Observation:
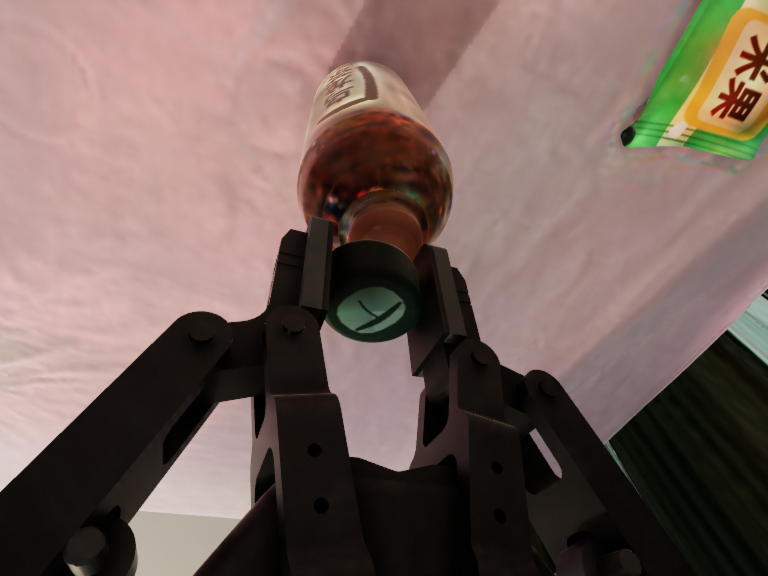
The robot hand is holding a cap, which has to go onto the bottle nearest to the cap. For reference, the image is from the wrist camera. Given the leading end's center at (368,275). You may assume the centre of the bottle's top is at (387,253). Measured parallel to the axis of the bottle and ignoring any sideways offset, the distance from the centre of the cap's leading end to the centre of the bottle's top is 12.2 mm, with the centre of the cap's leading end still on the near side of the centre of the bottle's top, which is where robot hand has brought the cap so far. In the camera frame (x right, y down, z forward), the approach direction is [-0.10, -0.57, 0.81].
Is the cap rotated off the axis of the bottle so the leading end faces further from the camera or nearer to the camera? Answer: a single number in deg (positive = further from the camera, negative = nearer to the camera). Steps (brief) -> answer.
Leading end at (368,275)
10 mm back along its center line: (370,297)
If it were straight, that would be at (371,294)
The difference has a component of 3.5 px further from the camera
At about 2.71 px/mm, that's 3.5 / 2.71 = 1.3 mm
Its back end leans asin(1.3 / 10) = 7° that way, so its leading end points nearer to the camera
Answer: -7

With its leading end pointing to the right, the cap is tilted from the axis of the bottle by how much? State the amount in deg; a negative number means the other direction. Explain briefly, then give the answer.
Leading end at (368,275)
10 mm back along its center line: (370,297)
If it were straight, that would be at (371,294)
The difference has a component of 2.0 px to the left
At about 3.36 px/mm, that's 2.0 / 3.36 = 0.6 mm
Its back end leans asin(0.6 / 10) = 3° that way, so its leading end points to the right
Answer: +3

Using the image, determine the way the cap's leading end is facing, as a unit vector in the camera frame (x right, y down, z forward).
[-0.06, -0.68, 0.73]

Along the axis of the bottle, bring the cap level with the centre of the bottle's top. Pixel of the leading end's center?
(365,255)
